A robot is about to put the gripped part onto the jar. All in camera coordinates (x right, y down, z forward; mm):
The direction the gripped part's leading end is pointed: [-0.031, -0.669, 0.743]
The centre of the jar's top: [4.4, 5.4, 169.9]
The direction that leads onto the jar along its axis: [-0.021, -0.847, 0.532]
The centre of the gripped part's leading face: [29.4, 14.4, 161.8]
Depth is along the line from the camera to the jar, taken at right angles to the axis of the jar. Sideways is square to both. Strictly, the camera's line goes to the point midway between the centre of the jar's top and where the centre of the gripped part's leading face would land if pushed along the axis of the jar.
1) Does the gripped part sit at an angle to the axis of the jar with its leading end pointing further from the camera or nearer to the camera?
further

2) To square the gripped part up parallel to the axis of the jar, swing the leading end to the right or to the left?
right

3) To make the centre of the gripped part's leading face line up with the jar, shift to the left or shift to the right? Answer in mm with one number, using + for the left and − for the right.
24.8
